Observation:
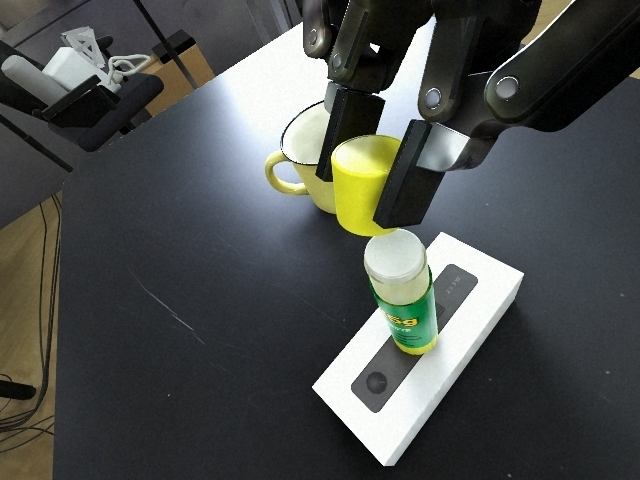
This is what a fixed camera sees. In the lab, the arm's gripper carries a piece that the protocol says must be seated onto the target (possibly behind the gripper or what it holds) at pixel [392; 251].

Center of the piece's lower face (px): (371, 212)
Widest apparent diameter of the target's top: 60 px
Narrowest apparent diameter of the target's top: 50 px
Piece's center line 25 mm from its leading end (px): (370, 162)
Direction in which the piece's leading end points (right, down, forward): [0.12, 0.71, 0.69]
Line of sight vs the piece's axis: 50°
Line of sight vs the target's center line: 32°
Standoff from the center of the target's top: 9 mm
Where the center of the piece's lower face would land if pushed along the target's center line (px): (375, 224)

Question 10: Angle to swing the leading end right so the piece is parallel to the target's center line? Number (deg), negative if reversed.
13

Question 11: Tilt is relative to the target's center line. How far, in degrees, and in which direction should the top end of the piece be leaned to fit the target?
13° to the left

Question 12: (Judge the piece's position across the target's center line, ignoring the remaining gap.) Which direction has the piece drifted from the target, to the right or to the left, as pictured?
It has drifted to the left.

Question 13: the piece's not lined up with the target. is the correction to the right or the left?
to the right

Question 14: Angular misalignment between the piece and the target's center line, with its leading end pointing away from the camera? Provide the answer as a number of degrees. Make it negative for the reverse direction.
-10

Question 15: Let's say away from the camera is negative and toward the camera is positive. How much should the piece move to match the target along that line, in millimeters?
+17 mm

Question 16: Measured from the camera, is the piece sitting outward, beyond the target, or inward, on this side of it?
Outward
